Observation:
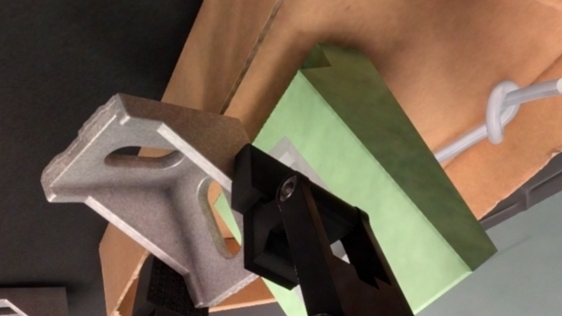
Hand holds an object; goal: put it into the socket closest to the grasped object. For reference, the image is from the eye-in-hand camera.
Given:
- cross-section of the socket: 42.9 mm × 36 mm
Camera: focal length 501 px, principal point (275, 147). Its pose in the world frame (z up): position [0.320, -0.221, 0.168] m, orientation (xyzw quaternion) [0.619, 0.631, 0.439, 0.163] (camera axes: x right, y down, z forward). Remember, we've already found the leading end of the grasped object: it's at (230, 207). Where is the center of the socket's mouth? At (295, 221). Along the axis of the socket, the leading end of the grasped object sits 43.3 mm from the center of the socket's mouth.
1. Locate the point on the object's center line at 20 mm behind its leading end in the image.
(174, 208)
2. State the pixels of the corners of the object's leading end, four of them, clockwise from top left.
(200, 163), (217, 148), (264, 257), (244, 271)
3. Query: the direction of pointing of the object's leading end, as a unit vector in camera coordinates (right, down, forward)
[0.61, 0.08, 0.79]
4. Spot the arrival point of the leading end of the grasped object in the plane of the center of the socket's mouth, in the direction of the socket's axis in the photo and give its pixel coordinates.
(328, 174)
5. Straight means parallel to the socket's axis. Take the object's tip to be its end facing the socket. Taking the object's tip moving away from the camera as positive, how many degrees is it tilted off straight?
12°
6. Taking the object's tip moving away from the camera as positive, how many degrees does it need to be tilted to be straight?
-12°
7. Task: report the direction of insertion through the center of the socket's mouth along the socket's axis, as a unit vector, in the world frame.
[0.29, 0.91, -0.29]
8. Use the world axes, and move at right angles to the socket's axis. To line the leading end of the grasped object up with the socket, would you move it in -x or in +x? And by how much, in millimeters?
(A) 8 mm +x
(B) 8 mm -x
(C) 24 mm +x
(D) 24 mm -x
C
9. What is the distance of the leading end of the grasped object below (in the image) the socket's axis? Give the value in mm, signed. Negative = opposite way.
-11
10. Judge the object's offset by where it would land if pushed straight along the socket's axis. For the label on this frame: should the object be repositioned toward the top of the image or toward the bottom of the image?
Bottom
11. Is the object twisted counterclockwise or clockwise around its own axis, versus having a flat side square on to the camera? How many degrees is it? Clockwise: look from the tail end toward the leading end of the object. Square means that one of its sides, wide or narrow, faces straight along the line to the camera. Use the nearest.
29 degrees counterclockwise
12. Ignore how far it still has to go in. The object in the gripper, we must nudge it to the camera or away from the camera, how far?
Away from the camera, 23 mm.
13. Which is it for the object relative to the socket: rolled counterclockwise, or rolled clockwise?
clockwise
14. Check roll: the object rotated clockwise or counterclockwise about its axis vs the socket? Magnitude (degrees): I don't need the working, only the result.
8 degrees clockwise
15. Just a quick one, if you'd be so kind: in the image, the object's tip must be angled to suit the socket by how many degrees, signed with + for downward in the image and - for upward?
-11°
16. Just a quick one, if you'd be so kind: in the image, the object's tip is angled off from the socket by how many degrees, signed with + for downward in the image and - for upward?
+11°
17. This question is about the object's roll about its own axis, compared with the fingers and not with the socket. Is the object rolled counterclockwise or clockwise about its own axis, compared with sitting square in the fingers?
clockwise
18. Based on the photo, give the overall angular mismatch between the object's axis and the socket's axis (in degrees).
16
